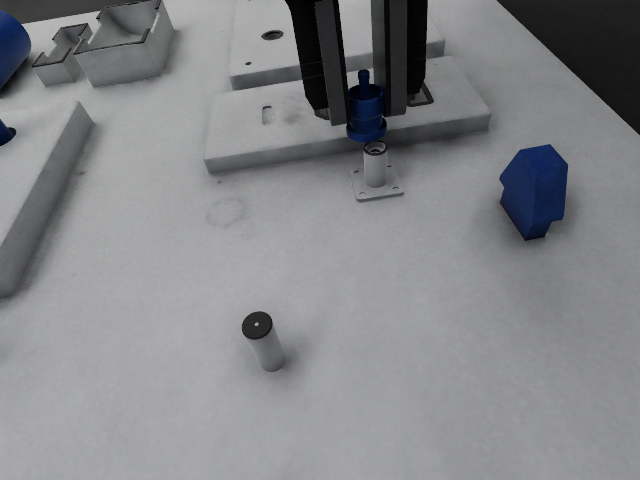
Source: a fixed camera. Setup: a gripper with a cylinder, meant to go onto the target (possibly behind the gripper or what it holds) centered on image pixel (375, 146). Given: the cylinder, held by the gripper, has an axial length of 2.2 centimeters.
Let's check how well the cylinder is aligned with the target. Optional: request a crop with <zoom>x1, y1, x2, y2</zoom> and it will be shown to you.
<zoom>300, 40, 440, 180</zoom>
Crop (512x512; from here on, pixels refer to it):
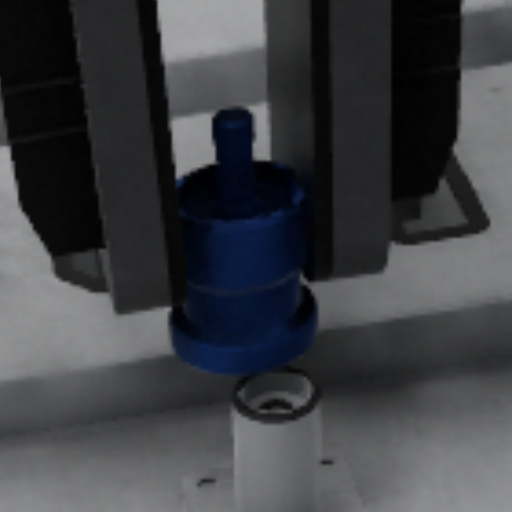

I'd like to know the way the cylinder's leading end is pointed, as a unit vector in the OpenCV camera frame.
[0.12, 0.69, 0.71]

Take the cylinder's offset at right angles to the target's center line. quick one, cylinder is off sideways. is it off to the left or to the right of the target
to the left

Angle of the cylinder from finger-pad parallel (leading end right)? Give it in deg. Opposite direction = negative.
0

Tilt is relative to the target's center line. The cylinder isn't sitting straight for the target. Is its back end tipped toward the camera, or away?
Away

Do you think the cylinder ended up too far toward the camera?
No

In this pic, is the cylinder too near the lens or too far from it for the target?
Too far

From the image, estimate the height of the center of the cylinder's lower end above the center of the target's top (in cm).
0.1 cm

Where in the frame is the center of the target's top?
(275, 390)

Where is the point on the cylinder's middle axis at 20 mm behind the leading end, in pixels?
(234, 139)

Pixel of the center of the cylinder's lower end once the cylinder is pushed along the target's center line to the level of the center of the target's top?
(244, 346)

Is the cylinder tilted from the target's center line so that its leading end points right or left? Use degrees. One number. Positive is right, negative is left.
+1

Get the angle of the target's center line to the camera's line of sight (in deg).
53 degrees

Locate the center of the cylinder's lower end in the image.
(243, 338)

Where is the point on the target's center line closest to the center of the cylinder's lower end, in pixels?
(275, 381)

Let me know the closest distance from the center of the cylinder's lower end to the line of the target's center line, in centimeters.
0.8 cm
